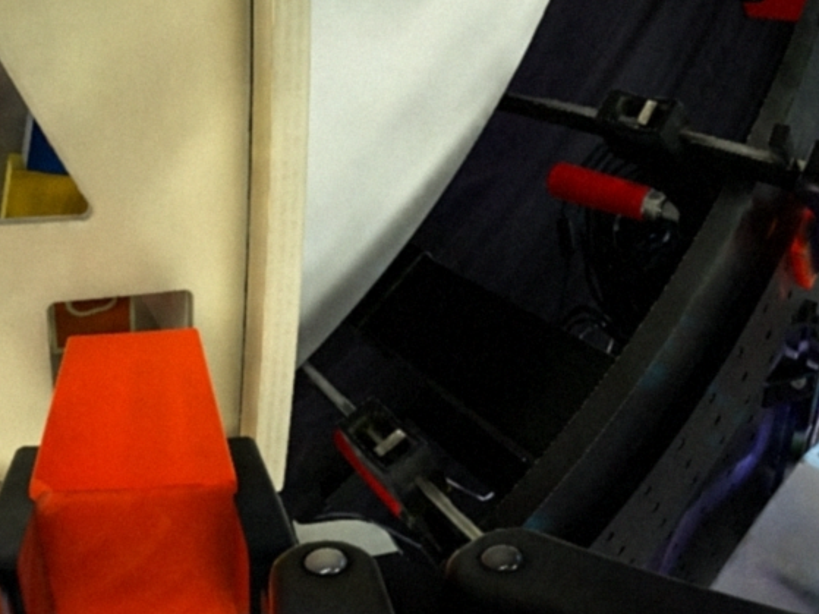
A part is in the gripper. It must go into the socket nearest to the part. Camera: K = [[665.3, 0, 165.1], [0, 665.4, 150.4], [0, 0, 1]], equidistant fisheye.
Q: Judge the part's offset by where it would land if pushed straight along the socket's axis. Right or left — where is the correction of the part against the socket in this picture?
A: Left
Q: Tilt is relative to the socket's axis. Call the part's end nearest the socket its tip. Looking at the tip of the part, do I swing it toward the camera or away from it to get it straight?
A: Toward
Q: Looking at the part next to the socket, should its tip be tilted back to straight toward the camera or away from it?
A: Its tip should be tilted back toward the camera.
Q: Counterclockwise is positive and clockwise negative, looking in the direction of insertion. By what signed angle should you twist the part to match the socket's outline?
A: -3°
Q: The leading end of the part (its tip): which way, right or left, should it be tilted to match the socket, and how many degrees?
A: Left, 10°
